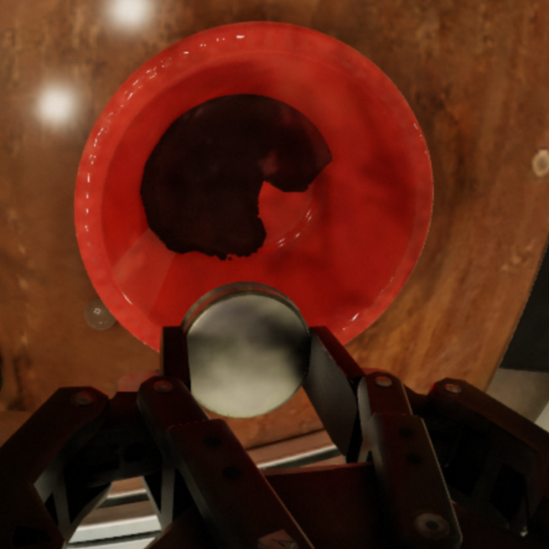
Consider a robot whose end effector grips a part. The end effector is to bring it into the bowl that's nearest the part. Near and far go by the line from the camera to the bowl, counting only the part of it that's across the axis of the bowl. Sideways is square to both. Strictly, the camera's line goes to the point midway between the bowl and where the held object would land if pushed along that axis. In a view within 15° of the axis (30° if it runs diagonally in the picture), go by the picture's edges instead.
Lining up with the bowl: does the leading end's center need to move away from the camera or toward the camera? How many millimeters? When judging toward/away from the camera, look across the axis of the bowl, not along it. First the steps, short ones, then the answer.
Leading end at (242, 347), bowl at (267, 221)
Gap along the axis ≈ 40.6 mm
Pushed straight in, it lands at (228, 287)
Its miss has a component of 49.7 px away from the camera
Scale that way ≈ 2.28 px/mm
Offset = 49.7 / 2.28 = 21.8 mm
Final answer: toward, 21.8 mm
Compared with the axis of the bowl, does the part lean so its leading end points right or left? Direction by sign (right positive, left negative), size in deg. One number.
-7
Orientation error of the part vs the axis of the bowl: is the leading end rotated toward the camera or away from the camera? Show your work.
If it were straight, the part would be seen about 37° from end-on
It's seen about 21° from end-on
Its tail end leans 37 - 21 = 16° toward the camera, so its leading end points away from the camera
Final answer: away
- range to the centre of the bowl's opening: 19.9 cm
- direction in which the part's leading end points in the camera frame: [-0.03, -0.21, 0.98]
